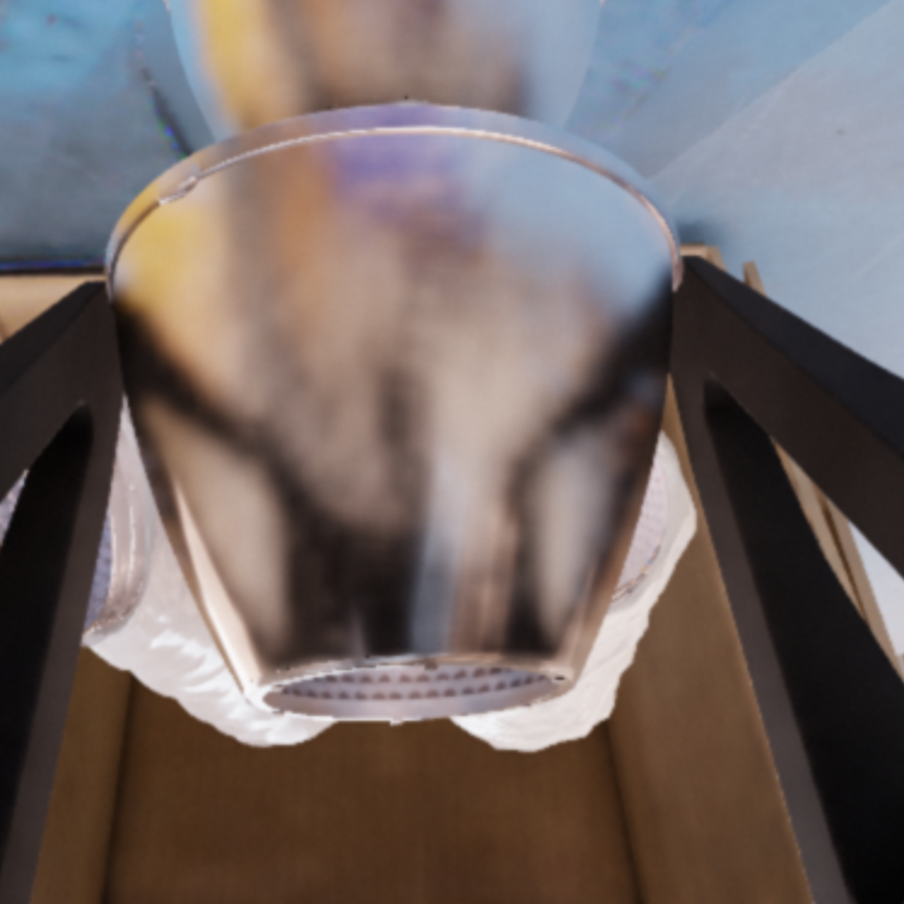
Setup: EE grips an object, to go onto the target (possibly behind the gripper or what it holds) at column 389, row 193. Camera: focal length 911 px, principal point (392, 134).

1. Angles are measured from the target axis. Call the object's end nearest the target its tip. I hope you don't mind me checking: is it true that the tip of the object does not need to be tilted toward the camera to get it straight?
Yes
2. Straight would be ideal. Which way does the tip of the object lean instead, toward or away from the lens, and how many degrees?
Toward the lens, 4°
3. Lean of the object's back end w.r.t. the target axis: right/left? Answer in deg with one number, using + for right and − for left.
1
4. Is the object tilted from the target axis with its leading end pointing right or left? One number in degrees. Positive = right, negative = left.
-1
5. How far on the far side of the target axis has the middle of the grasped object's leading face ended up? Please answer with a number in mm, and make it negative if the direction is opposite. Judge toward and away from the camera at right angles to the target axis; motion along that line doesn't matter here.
10
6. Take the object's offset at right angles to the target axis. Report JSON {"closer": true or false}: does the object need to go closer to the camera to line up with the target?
{"closer": true}
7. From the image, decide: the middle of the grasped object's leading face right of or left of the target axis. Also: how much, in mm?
0 mm
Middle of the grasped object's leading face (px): (393, 289)
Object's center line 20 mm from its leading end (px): (400, 442)
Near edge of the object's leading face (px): (391, 102)
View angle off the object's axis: 60°
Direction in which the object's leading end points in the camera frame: [-0.04, -0.76, 0.64]
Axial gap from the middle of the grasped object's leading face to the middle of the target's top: 8 mm
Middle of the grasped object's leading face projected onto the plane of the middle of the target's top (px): (392, 241)
